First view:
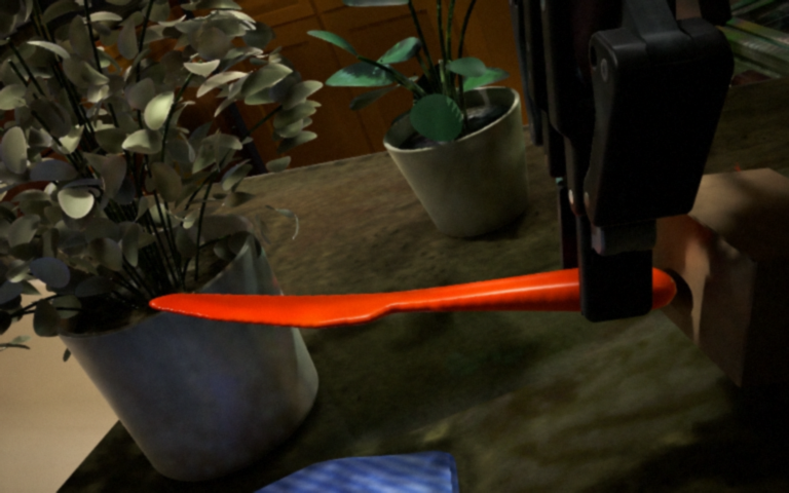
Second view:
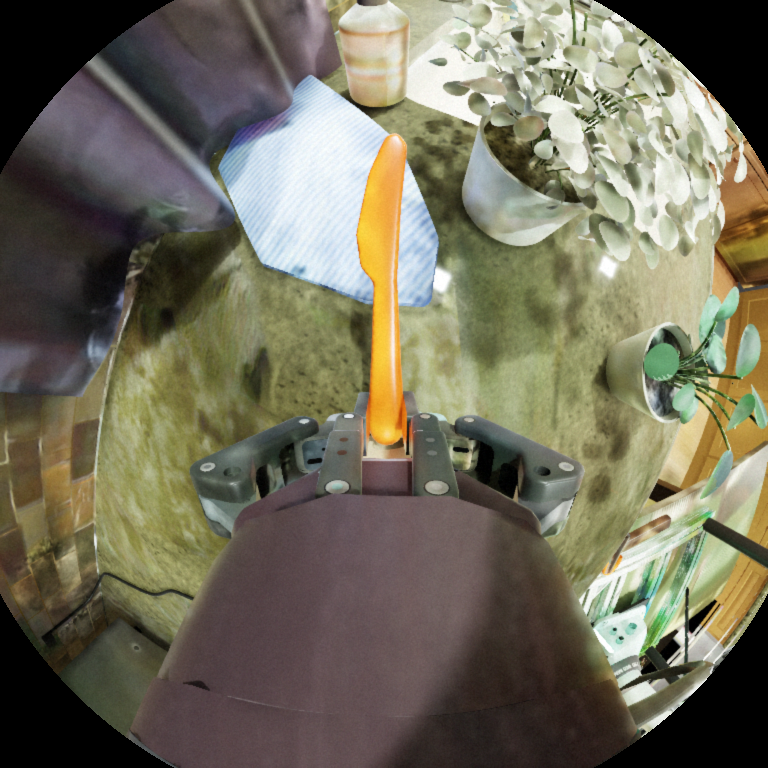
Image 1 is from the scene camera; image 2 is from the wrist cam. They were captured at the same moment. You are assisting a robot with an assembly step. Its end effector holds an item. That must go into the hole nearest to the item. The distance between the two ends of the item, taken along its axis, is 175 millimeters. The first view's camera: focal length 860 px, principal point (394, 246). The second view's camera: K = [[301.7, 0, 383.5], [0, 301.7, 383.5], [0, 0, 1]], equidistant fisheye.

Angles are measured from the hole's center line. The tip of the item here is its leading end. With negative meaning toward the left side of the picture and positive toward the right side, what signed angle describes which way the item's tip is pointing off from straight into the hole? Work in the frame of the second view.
-5.0°
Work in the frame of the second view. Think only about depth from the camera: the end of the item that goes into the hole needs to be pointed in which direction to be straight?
Toward the camera
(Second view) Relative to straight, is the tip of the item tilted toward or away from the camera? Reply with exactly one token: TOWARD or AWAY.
AWAY
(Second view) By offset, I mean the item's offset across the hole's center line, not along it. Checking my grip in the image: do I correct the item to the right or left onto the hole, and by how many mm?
Right, 1.7 mm
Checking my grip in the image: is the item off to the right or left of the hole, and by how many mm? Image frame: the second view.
Left, 1.7 mm
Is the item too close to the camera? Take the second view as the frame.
Yes.
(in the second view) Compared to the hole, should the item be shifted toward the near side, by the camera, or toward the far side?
Toward the far side, 3.1 mm.
